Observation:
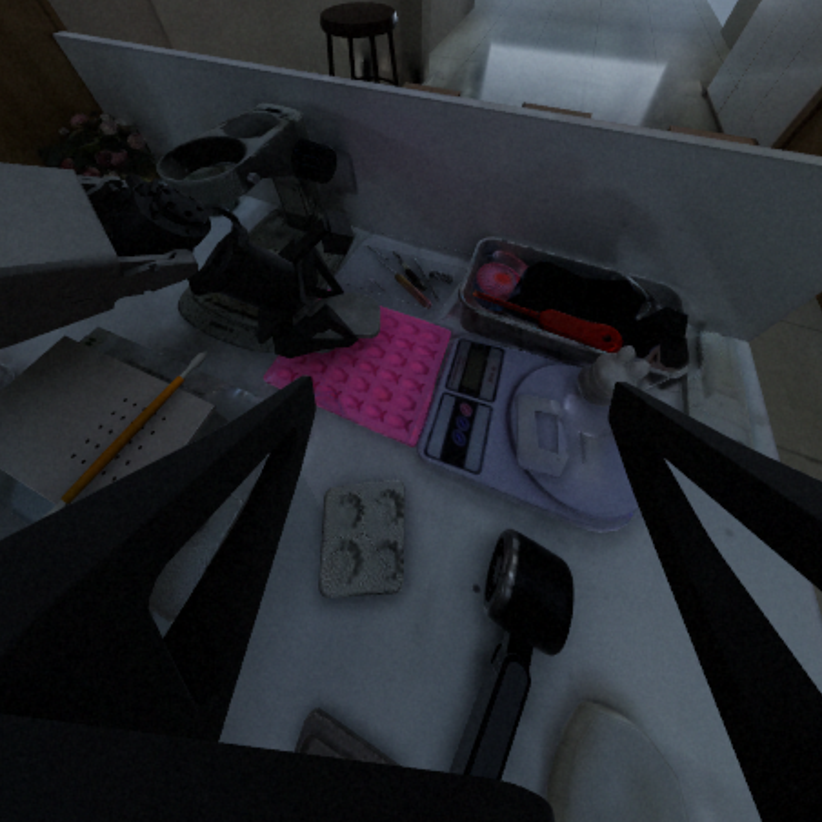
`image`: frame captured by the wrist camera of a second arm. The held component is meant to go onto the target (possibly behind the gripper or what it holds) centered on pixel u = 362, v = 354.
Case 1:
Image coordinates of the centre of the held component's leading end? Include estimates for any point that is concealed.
x=343, y=322

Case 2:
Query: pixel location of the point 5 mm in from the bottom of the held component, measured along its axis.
x=342, y=320

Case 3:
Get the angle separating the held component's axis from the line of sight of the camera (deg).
40.4

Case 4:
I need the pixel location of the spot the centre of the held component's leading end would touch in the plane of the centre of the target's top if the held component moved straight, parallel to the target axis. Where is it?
x=346, y=333

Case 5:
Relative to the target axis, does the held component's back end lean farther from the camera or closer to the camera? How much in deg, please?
8.6° farther

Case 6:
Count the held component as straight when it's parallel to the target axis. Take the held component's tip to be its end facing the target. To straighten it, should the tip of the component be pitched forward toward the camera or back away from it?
The tip should be pitched back away from the camera.

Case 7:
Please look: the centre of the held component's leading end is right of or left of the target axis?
left

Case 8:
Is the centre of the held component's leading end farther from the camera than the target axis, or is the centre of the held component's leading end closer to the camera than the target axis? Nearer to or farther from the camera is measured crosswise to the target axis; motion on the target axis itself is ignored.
farther
